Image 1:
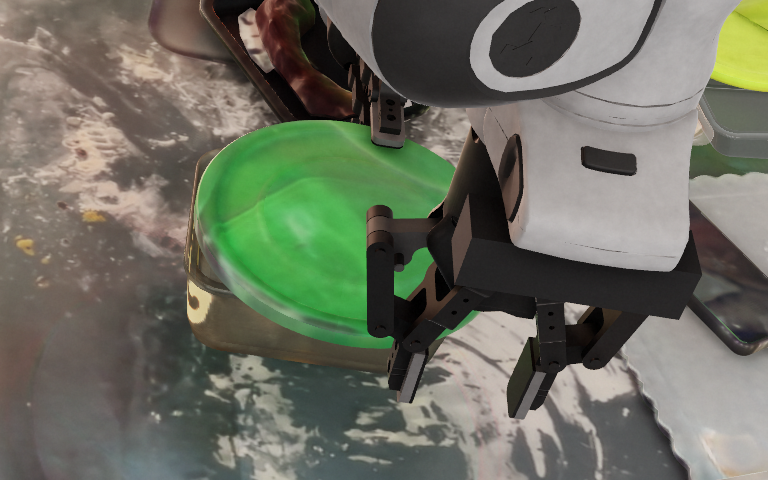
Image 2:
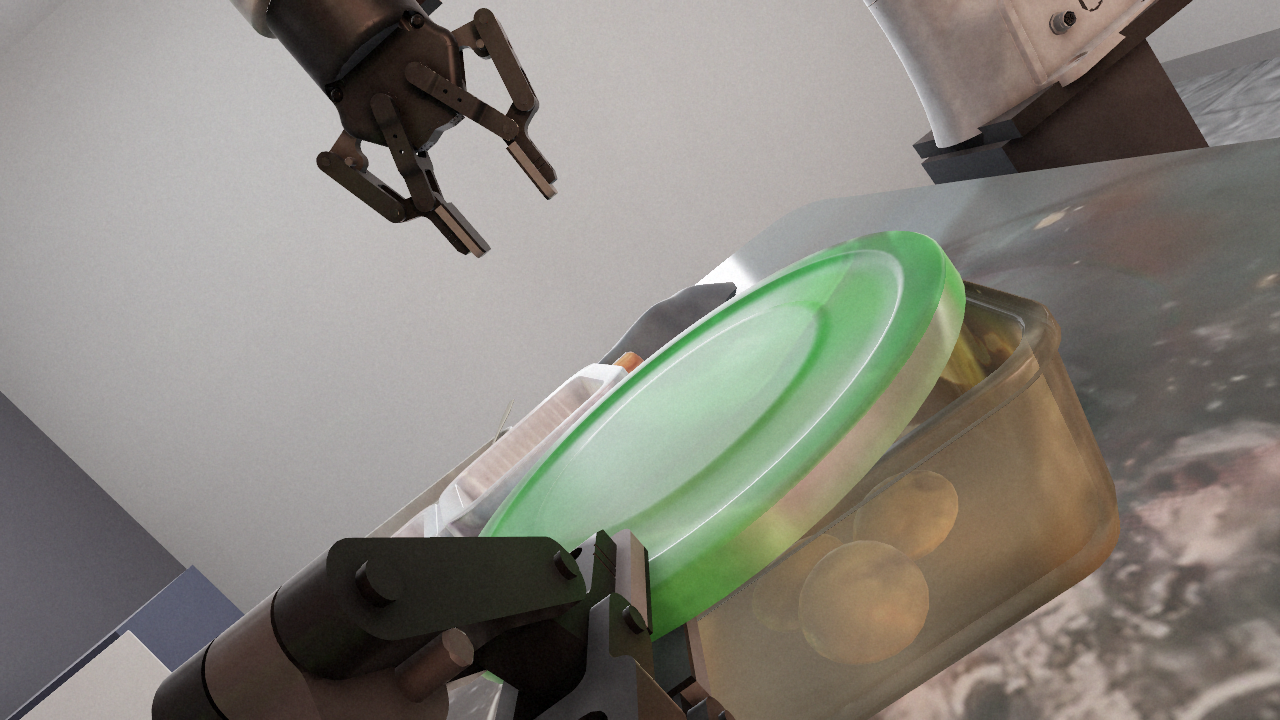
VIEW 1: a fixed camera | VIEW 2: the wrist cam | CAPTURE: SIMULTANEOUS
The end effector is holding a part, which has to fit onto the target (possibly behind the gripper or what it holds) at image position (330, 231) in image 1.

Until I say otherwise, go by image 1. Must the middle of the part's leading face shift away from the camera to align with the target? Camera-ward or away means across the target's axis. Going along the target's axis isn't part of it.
yes
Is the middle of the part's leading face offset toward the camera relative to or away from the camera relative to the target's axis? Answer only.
toward
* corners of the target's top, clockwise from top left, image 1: [198, 140], [461, 185], [471, 328], [180, 284]
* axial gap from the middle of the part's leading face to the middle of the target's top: 9.7 mm
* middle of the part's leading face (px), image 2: [690, 436]
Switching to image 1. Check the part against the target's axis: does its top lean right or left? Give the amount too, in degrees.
0 deg
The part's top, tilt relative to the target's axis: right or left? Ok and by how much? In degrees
0 deg
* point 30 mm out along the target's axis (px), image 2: [679, 378]
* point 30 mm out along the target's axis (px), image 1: [339, 197]
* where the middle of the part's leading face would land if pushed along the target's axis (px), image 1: [346, 243]
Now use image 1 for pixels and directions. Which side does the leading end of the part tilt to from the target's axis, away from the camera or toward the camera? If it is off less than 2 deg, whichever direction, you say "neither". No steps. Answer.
neither
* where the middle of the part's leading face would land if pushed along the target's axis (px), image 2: [707, 457]
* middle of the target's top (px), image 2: [735, 447]
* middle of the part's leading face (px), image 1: [349, 232]
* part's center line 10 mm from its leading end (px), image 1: [352, 220]
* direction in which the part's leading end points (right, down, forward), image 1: [-0.22, 0.72, 0.66]
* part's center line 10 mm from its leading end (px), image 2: [672, 414]
